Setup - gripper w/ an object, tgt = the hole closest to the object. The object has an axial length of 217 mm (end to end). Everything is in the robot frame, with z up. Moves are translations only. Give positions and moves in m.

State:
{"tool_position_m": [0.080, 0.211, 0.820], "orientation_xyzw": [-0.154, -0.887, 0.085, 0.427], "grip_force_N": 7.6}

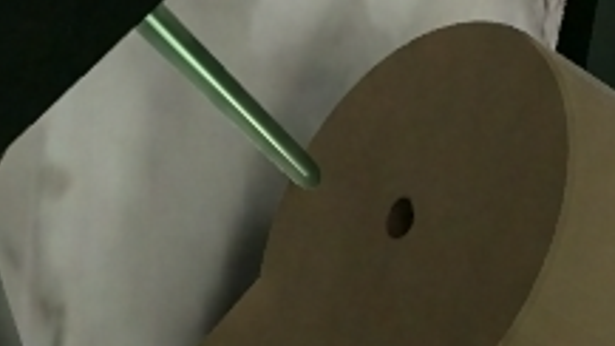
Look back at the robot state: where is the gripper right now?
[0.080, 0.211, 0.820]

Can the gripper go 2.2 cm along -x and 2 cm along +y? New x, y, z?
[0.058, 0.231, 0.820]
